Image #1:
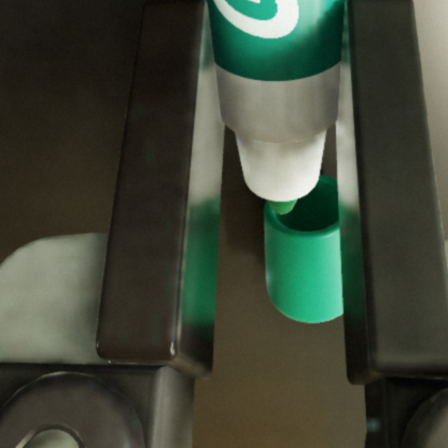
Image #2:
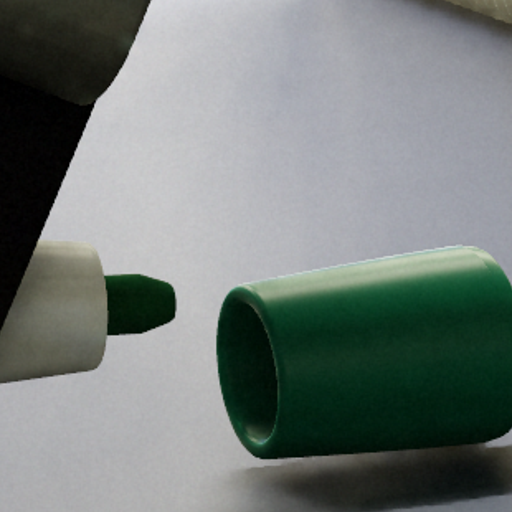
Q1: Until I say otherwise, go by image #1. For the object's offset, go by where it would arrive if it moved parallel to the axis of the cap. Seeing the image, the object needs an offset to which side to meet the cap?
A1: The right
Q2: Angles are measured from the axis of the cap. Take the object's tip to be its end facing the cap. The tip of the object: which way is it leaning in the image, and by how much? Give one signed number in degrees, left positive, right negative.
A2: 5.4°
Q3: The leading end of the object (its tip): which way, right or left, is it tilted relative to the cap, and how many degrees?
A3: Left, 5.4°
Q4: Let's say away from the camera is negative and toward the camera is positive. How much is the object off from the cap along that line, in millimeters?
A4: +8 mm
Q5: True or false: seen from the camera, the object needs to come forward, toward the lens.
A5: False
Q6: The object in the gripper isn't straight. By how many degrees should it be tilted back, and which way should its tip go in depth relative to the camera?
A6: 3.8°, tip toward the camera
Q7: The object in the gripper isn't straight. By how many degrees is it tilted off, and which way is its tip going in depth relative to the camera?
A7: 3.8°, tip away from the camera
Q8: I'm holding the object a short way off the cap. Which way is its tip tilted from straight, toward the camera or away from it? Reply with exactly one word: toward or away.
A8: away
